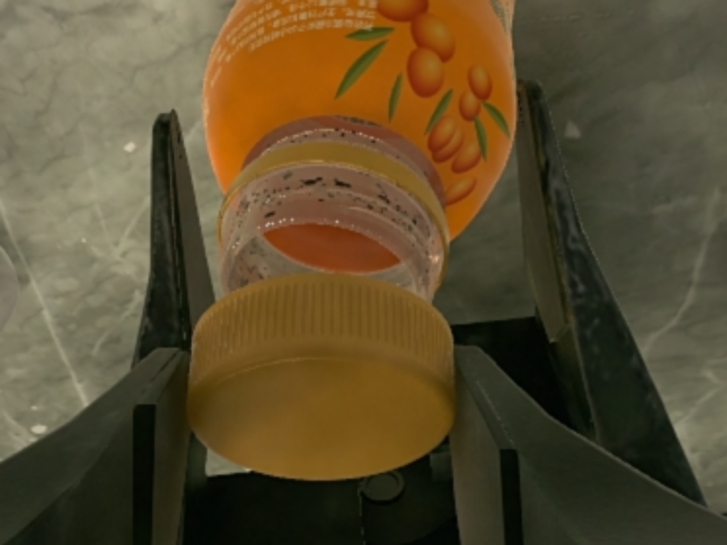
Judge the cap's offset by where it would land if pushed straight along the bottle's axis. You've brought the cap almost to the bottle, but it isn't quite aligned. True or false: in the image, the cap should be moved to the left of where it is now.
True

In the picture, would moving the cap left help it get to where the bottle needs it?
Yes

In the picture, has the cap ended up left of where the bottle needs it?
No

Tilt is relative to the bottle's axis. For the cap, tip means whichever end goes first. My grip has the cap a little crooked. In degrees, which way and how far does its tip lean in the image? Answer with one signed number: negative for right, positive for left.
8°

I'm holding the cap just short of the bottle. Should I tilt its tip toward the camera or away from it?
Away from the camera.

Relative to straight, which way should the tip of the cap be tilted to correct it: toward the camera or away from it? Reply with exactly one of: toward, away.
away

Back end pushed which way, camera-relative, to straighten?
Toward the camera.
